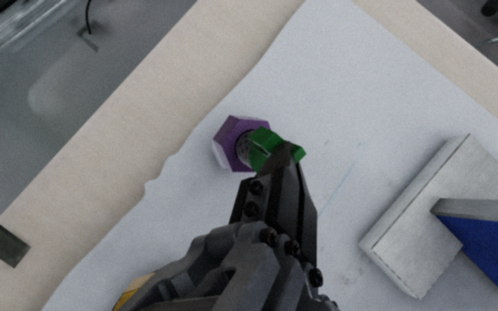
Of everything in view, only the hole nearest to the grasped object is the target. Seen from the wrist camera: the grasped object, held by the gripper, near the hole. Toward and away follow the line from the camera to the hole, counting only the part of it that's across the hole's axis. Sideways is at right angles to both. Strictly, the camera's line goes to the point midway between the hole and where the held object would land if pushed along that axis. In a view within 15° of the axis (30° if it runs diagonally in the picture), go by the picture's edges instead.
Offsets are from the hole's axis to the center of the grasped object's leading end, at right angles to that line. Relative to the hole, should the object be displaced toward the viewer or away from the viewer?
Away from the viewer

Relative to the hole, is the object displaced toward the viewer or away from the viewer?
Toward the viewer

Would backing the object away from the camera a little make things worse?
No
